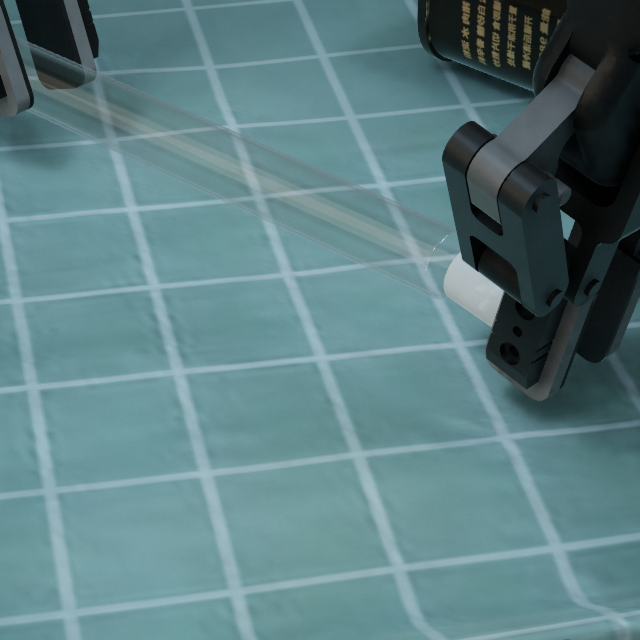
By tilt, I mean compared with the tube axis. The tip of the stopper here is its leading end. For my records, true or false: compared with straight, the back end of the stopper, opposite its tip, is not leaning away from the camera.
False
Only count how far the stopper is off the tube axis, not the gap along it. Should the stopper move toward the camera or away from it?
toward
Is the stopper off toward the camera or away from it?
away
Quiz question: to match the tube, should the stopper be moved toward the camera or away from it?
Toward it
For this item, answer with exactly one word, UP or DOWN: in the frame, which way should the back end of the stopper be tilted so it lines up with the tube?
UP
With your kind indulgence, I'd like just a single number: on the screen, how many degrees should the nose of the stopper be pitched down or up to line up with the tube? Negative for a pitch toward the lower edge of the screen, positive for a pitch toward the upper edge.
-5.6°
